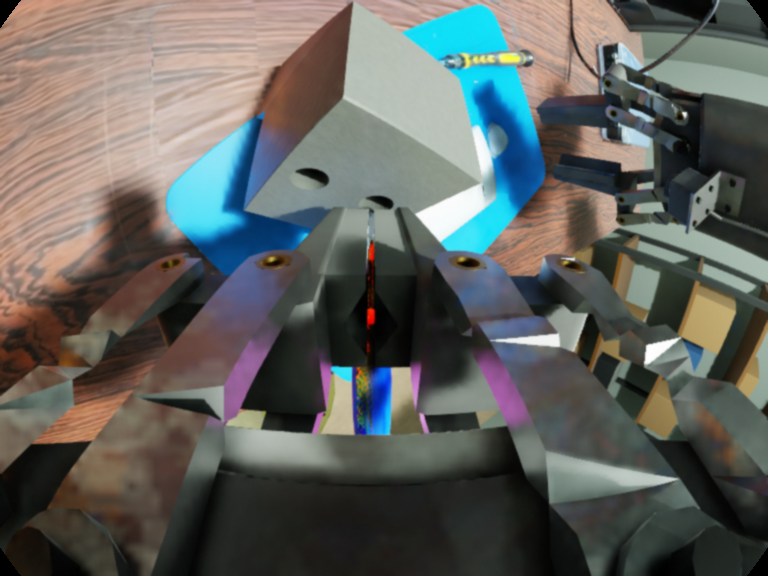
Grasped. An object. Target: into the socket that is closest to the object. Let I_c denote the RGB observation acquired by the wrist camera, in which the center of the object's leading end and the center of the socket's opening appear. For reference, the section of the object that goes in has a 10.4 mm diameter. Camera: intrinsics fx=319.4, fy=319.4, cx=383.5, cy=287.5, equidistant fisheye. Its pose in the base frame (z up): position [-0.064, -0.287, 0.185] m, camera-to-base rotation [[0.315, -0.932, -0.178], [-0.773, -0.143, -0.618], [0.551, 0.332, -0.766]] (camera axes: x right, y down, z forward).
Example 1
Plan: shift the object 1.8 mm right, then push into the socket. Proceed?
No. Swing the object's back end 17.2° to the far side, pivoting on its leading end. Then make that move, and guide it straight in.
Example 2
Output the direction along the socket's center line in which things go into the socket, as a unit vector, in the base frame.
[0.85, 0.00, -0.52]
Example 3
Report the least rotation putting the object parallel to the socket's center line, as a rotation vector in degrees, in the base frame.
[6, -13, 9]
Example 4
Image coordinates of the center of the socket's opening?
(376, 204)
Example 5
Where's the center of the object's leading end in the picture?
(371, 240)
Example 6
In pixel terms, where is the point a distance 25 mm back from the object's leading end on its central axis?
(371, 301)
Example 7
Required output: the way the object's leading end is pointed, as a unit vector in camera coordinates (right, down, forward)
[-0.02, -0.85, 0.53]
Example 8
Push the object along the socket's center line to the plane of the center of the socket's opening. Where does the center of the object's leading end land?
(371, 205)
